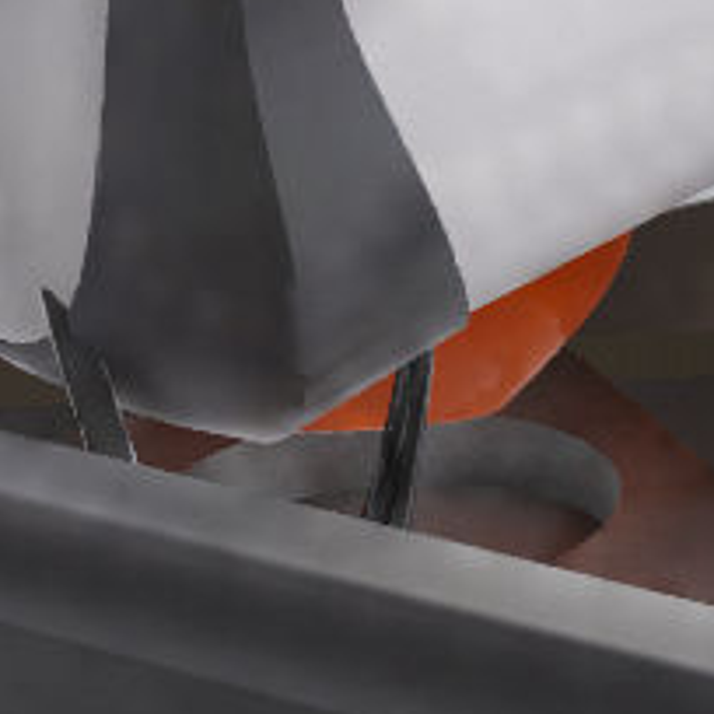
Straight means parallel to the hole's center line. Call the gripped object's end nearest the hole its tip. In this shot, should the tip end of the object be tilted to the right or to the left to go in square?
It should be tilted to the right.
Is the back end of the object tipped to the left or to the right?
right
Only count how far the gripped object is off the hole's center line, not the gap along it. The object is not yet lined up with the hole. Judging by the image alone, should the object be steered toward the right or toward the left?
Toward the right
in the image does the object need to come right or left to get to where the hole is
right
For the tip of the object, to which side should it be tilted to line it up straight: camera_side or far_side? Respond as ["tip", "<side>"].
["tip", "far_side"]
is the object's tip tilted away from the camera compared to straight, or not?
no
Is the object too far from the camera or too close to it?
Too far from the camera, by 10.7 mm.
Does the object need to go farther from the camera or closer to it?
Closer to the camera, by 10.7 mm.
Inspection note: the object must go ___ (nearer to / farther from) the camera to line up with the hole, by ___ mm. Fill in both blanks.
Nearer to, 10.7 mm
